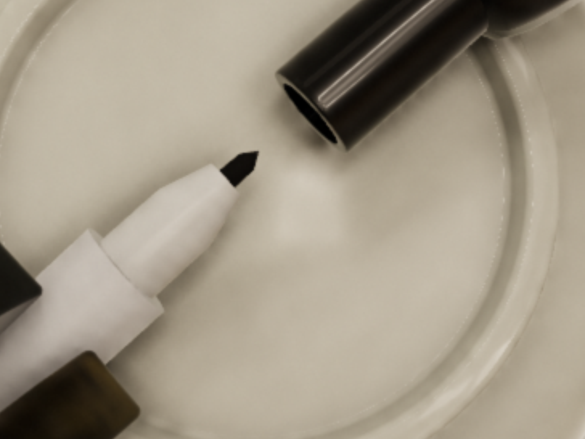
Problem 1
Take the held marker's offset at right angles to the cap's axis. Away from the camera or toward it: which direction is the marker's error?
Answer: Toward the camera.
